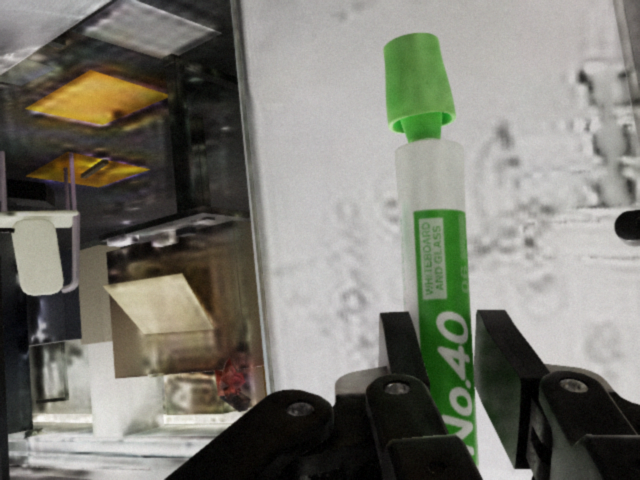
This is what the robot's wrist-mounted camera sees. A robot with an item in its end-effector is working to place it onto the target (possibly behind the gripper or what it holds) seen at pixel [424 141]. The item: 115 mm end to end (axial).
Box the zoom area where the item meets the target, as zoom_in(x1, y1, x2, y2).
zoom_in(330, 90, 520, 280)
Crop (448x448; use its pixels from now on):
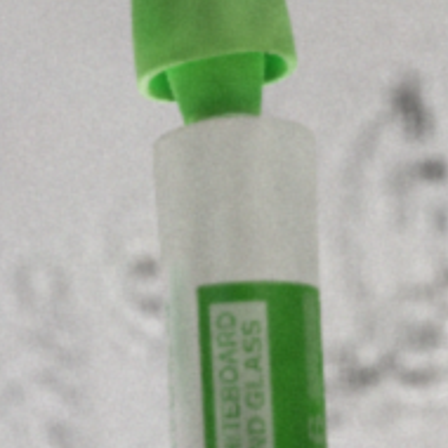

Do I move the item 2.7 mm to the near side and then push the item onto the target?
No. That move goes the wrong way. Swing the item's tail end 5 degrees right, pivoting on its leading end. Shift the item 2.7 mm to the far side. Then guide it straight on.

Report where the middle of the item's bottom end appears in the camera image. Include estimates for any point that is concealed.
(232, 138)

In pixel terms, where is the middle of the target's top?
(223, 122)

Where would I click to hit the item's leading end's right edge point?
(314, 132)

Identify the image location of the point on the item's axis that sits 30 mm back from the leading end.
(245, 399)

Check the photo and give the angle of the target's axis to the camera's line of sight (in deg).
75 degrees

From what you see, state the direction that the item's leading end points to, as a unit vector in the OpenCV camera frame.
[-0.02, -0.99, 0.15]

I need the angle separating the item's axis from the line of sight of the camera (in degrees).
74 degrees

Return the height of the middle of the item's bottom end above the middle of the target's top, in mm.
2.8 mm

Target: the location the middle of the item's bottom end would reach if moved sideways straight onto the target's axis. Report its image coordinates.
(226, 145)

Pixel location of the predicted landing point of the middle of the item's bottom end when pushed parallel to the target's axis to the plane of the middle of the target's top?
(229, 115)
